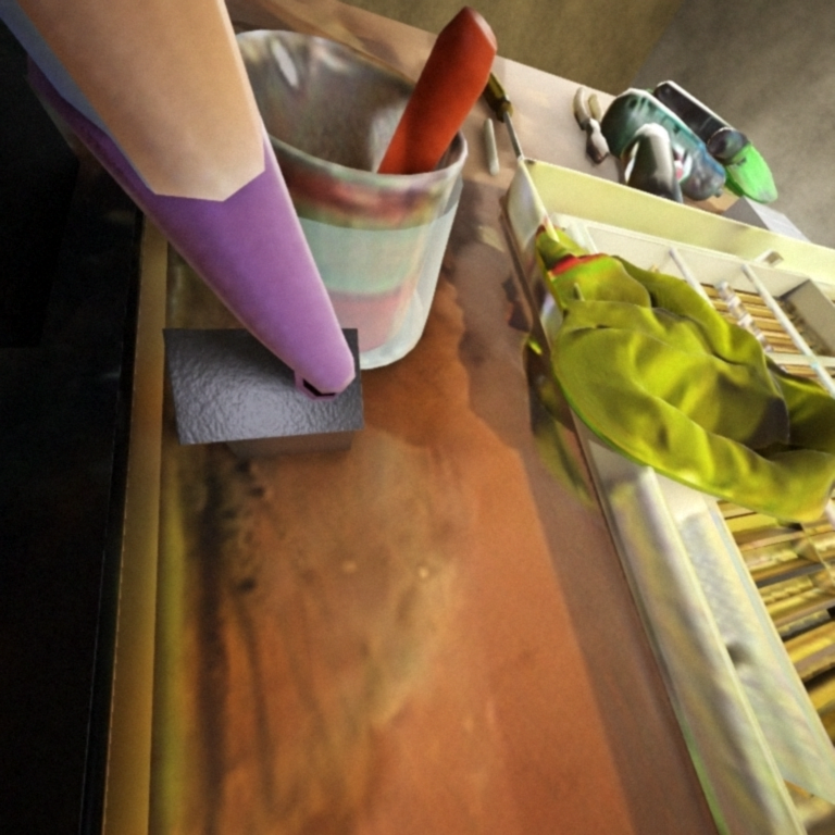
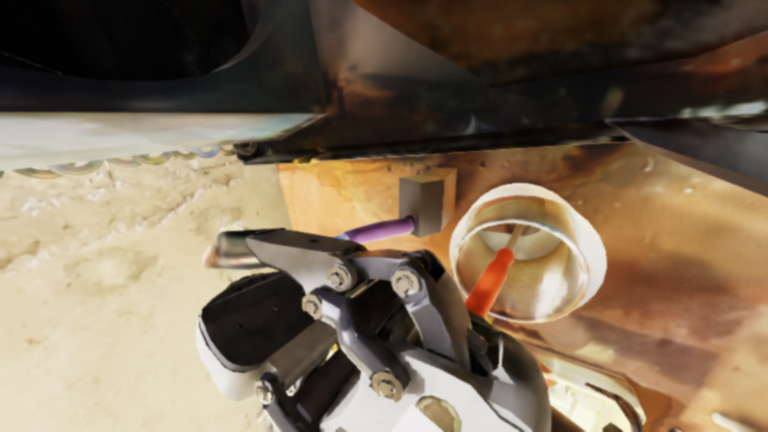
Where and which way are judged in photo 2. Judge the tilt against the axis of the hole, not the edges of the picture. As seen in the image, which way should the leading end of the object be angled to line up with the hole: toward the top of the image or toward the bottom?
top
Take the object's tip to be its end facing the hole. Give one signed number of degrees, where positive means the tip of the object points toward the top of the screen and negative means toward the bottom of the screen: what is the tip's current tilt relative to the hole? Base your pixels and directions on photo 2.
-3
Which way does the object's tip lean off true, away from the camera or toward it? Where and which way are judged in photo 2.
Away
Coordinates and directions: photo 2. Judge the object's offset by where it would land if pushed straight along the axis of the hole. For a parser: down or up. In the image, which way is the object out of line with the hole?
down
